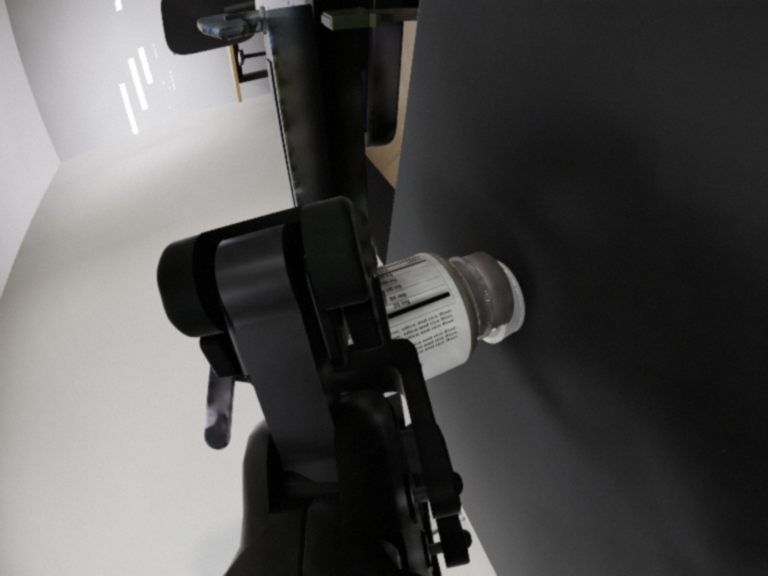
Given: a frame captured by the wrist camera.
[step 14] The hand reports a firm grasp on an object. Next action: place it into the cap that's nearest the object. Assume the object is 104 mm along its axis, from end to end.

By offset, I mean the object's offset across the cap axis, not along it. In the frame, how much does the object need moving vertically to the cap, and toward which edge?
5 mm, toward the bottom edge

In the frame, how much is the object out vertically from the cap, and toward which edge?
5 mm, toward the top edge

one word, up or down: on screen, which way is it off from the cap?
up

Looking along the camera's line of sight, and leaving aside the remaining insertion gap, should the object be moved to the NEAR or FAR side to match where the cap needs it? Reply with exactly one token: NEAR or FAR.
FAR
